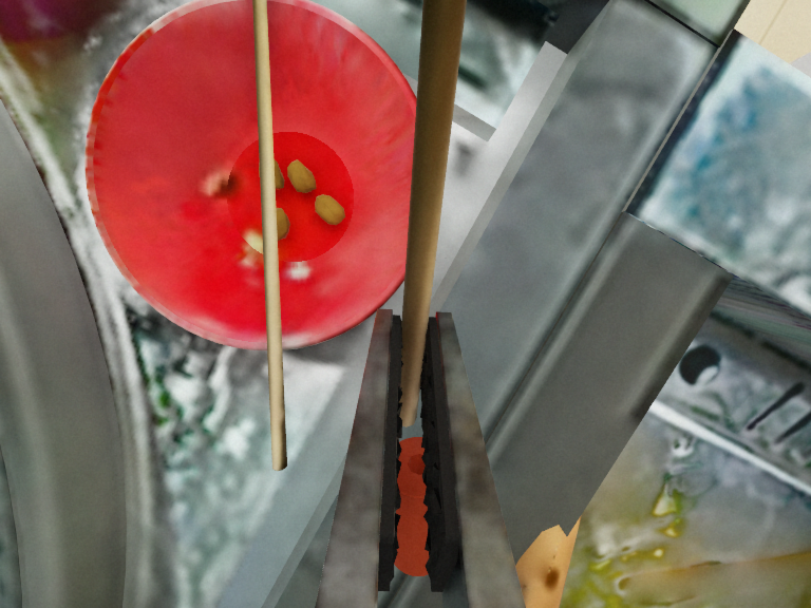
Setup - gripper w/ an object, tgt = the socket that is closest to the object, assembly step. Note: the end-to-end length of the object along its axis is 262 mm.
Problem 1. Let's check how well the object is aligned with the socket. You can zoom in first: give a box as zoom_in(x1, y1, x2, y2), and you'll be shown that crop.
zoom_in(310, 360, 470, 520)
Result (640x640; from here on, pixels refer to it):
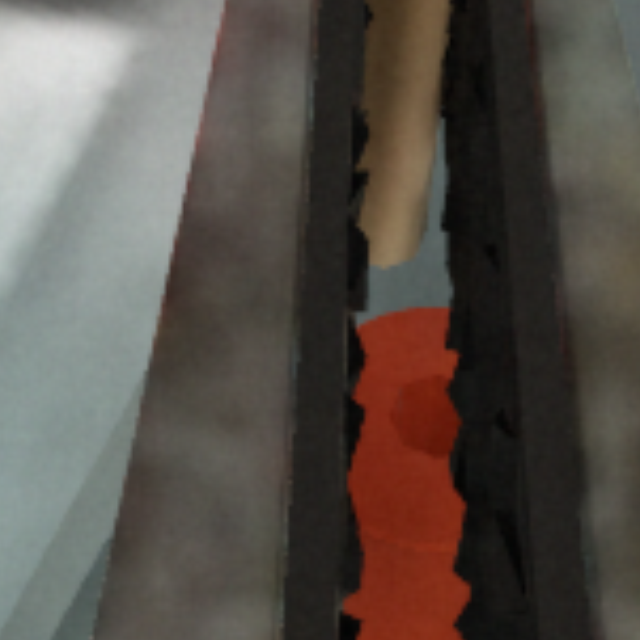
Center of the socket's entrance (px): x=437, y=415
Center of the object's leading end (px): x=382, y=239
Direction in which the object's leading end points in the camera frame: [-0.05, 0.79, 0.61]
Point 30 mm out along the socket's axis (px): x=447, y=120
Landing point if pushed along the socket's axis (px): x=381, y=340
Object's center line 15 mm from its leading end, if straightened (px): x=383, y=92
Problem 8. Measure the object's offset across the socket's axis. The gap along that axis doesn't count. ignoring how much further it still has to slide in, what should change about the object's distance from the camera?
make it closer
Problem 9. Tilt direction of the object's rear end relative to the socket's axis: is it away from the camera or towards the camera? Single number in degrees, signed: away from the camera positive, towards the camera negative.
-10.7
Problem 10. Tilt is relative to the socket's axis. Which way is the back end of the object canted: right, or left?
It's canted right.
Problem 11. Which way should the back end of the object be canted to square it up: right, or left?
It should be canted left.
